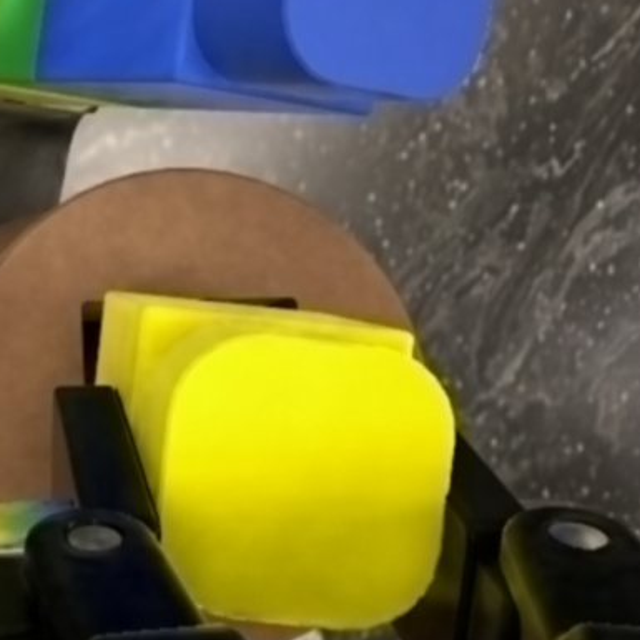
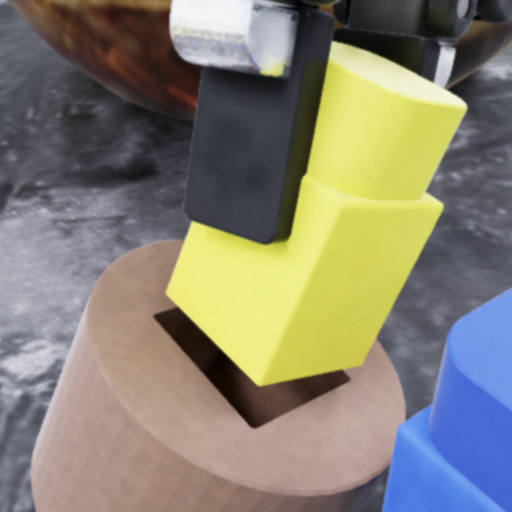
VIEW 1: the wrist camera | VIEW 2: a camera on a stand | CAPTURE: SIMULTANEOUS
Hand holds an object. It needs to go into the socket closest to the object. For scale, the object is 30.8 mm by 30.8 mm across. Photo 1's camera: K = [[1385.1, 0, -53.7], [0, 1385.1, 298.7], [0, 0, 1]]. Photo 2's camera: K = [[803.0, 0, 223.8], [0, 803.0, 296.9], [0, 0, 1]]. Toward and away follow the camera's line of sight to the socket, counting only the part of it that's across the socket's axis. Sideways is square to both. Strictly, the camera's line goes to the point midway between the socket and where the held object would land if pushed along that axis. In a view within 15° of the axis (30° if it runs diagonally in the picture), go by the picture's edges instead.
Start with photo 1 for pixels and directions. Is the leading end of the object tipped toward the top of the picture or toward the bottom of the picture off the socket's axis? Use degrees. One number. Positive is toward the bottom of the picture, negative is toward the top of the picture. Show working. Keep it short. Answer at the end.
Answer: Leading end at (203, 411)
50 mm back along its center line: (291, 473)
If it were straight, that would be at (341, 399)
The difference has a component of 69.5 px toward the bottom of the picture
At about 9.74 px/mm, that's 69.5 / 9.74 = 7.1 mm
Its rear end leans asin(7.1 / 50) = 8° that way, so its leading end points toward the top of the picture
Answer: -8
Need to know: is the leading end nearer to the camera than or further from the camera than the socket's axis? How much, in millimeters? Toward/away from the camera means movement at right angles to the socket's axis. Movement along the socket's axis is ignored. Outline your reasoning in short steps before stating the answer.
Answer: Photo 1: leading end at (203, 411), socket at (194, 410)
Photo 2: leading end at (264, 330), socket at (254, 348)
Let g be the gap along the axis, d the offset away from photo 1's camera, and s the offset downward in photo 1
s ≈ 0.3 mm
In photo 1 it looks 1.1 mm out along the axis: 0.28 g + 0.96 d = 1.1
In photo 2 it looks 4.2 mm out along the axis: 0.78 g - 0.57 d + 0.24 s = 4.2
Solving: g = 5.1 mm, d = -0.3 mm
Answer: Nearer, 0.3 mm
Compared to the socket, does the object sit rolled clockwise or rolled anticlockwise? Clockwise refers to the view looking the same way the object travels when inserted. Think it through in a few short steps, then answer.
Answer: Across its leading end, its midline runs from (190, 520) to (215, 301)
Matched to the socket, that would run from (204, 521) to (201, 301)
So it's rolled about 7° clockwise
Answer: Clockwise
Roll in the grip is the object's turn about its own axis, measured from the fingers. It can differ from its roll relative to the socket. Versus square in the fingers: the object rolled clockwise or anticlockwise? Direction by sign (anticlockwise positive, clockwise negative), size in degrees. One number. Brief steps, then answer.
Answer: Across its leading end, its midline runs from (190, 520) to (215, 301)
Square in the fingers, that would run from (202, 521) to (204, 301)
So it's rolled about 6° clockwise
Answer: -6
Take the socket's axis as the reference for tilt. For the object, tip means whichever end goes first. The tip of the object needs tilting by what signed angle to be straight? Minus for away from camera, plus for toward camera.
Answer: +7°
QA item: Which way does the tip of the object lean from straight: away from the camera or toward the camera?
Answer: The tip leans 7° away from the camera.
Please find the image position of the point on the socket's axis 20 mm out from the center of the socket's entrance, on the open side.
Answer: (238, 406)
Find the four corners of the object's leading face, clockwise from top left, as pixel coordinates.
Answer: (105, 290), (325, 313), (300, 531), (81, 509)
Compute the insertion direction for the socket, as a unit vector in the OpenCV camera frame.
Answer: [-0.10, 0.10, 0.99]
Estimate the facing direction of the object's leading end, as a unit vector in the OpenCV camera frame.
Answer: [0.00, -0.05, 1.00]
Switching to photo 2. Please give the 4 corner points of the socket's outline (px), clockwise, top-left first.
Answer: (151, 315), (255, 282), (352, 379), (253, 430)
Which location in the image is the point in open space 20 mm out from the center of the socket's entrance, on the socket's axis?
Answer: (294, 277)
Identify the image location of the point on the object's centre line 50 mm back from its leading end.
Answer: (366, 99)
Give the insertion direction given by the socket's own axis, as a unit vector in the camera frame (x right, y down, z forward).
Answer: [-0.36, 0.72, 0.59]
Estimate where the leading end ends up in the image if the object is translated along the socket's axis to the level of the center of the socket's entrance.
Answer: (254, 347)
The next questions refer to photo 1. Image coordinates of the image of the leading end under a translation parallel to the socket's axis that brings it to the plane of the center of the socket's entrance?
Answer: (193, 412)
